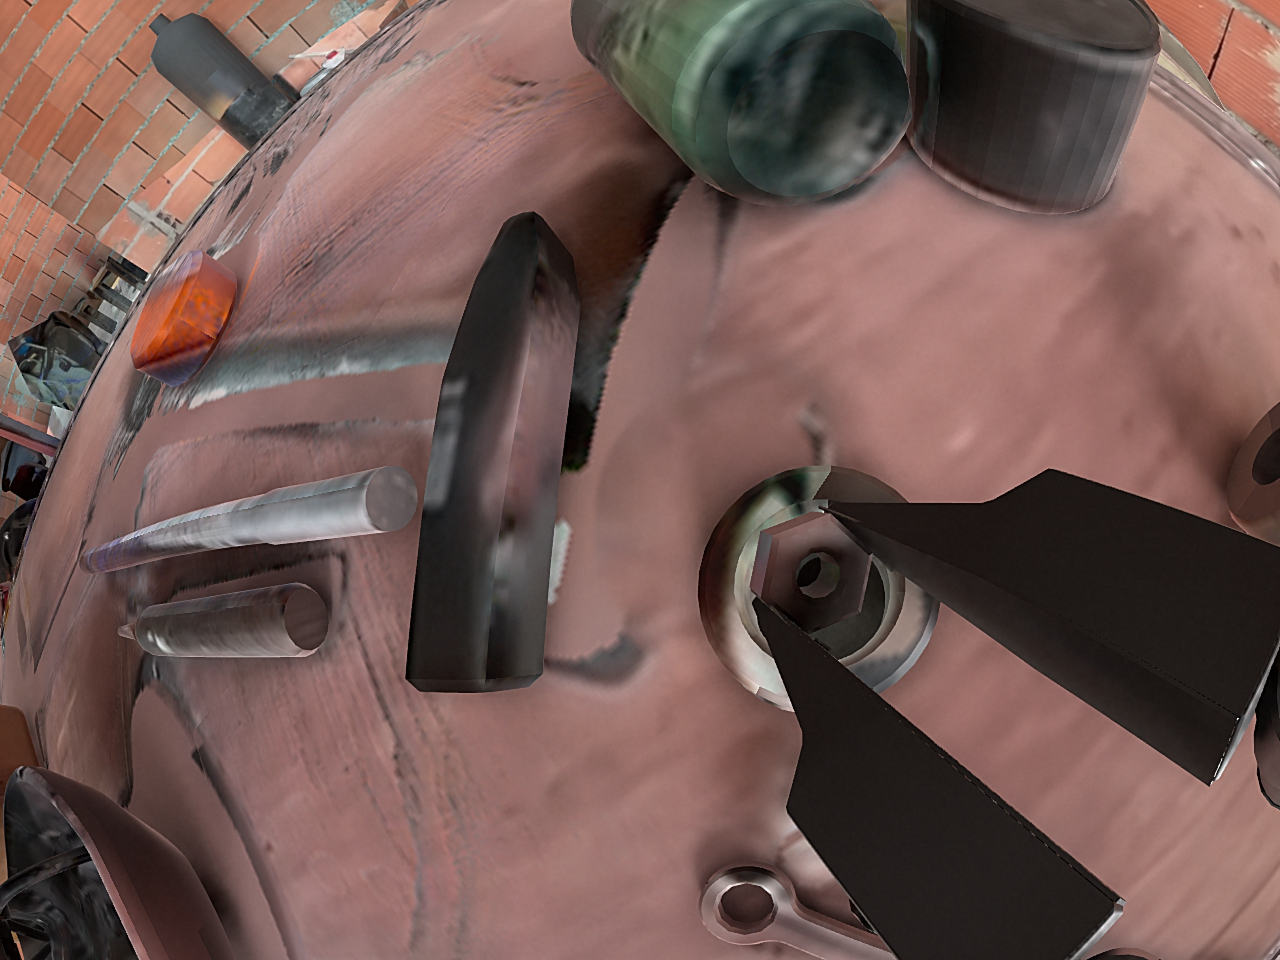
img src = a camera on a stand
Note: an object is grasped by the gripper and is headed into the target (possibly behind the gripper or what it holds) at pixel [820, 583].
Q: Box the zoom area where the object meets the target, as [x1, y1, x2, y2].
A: [640, 400, 1060, 820]
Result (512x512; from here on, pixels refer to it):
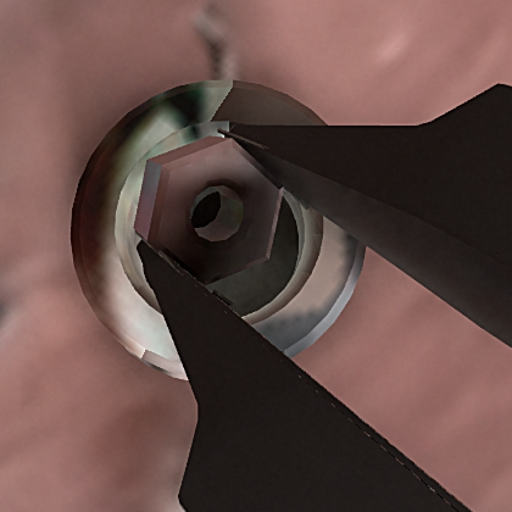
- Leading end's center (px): (195, 202)
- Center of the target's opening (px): (219, 223)
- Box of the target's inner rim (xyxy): [117, 123, 321, 327]
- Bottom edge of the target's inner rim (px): (224, 328)
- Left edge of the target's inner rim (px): (117, 230)
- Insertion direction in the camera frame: [0.31, 0.29, 0.90]
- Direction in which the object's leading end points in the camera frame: [0.03, 0.03, 1.00]
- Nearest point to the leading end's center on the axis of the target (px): (219, 220)
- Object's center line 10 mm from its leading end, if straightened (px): (191, 188)
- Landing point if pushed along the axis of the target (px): (196, 206)

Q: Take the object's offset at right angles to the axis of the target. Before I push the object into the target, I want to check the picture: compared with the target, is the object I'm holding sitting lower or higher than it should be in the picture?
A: higher

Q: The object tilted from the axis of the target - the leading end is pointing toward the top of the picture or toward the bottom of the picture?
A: Up

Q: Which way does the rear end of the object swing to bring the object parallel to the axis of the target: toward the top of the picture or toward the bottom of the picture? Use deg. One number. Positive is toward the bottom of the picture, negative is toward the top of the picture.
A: -16

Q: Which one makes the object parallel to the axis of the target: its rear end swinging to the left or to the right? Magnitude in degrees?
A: 16° left

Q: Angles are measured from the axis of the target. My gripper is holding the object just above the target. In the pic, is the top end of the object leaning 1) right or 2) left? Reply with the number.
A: 1
